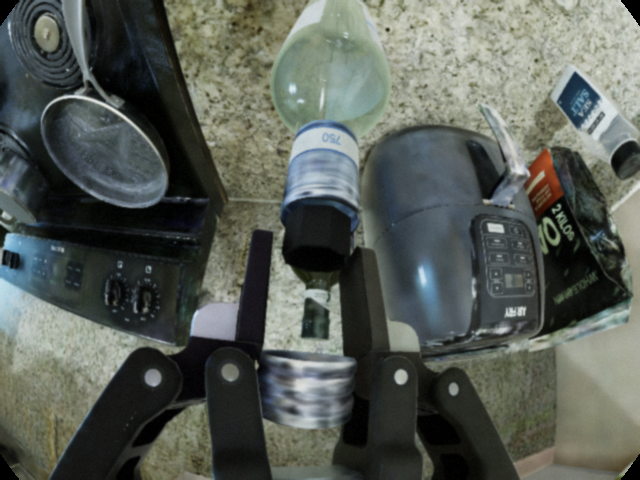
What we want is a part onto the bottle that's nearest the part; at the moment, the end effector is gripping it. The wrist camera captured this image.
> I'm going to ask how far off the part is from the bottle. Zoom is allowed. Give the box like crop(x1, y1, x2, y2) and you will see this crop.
crop(160, 200, 430, 470)
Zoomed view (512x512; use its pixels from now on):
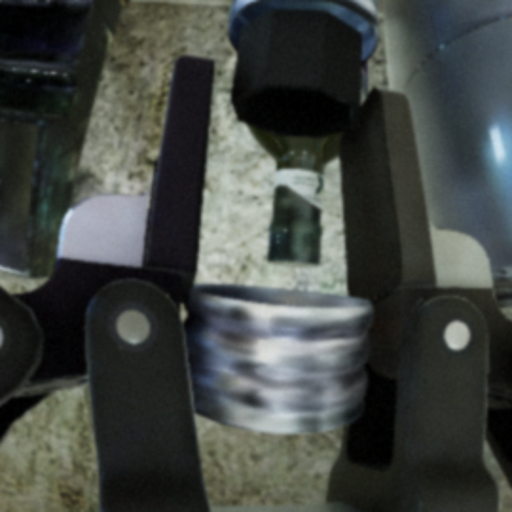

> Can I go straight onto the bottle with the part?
No. Tilt the part's tail end 8.1° nearer to the camera, pivoting on its leading end. Then slide it straight on.
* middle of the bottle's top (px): [296, 114]
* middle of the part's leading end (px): [279, 295]
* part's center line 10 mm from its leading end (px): [274, 355]
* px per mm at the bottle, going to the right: 5.6
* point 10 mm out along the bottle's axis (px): [292, 167]
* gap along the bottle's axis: 32.1 mm
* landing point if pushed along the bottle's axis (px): [295, 109]
